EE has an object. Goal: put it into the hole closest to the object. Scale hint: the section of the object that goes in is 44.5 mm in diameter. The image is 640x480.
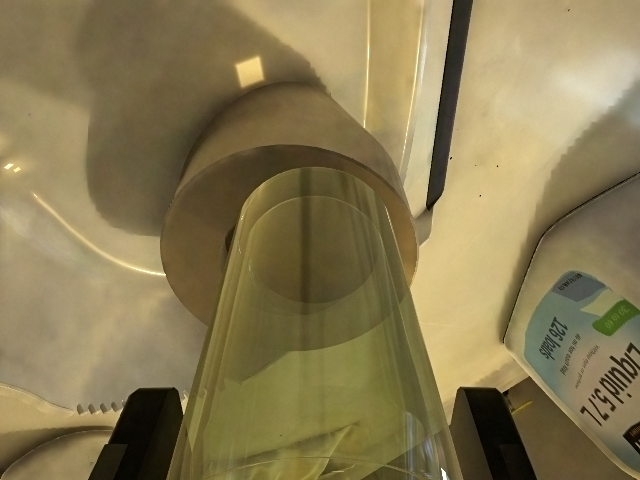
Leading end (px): [314, 235]
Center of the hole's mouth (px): [290, 264]
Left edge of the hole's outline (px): [219, 262]
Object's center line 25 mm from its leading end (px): [314, 288]
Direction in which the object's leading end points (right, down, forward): [-0.01, -0.52, 0.85]
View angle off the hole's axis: 38.1°
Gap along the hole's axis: 9 mm
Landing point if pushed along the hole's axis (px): [314, 219]
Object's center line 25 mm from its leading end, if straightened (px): [314, 293]
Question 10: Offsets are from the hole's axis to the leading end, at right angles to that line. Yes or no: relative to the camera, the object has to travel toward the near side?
No
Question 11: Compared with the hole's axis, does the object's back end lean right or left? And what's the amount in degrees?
0.3° left
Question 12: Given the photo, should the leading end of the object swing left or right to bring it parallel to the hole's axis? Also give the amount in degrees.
0.3° left
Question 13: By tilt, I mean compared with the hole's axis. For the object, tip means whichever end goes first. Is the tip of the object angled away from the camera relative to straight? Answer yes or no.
yes
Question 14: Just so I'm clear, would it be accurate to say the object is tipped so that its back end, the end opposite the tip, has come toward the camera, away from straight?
Yes
